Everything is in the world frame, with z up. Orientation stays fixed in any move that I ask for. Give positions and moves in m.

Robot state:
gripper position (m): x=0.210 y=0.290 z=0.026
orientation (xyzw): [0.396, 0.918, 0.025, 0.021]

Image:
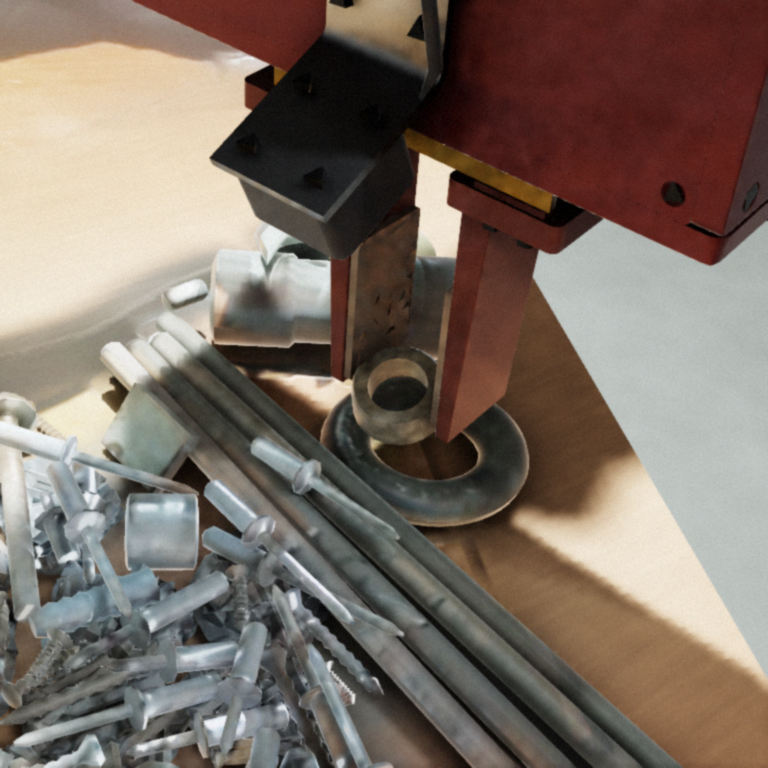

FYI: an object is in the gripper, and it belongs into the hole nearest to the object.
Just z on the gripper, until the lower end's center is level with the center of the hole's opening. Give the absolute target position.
x=0.210 y=0.290 z=0.013
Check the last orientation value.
[0.396, 0.918, 0.025, 0.021]
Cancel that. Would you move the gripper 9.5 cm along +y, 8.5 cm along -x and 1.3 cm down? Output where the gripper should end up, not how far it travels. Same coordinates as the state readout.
x=0.125 y=0.385 z=0.013
